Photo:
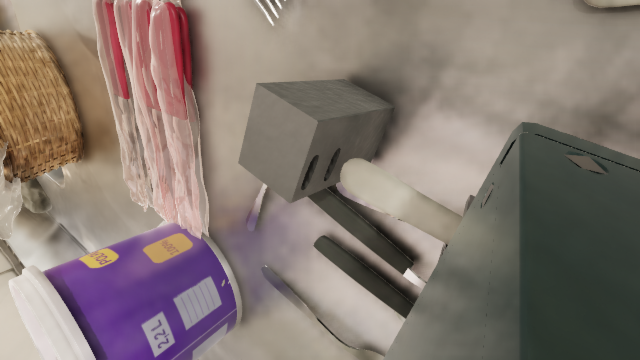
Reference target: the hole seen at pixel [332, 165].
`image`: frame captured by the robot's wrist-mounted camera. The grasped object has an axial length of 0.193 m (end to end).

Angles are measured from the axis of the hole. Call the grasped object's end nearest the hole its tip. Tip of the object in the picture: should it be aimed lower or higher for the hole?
higher
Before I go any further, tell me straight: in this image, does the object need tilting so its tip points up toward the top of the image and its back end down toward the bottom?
Yes
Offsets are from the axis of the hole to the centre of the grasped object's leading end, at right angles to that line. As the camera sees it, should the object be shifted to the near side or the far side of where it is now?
the far side
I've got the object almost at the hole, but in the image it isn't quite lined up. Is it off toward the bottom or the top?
top
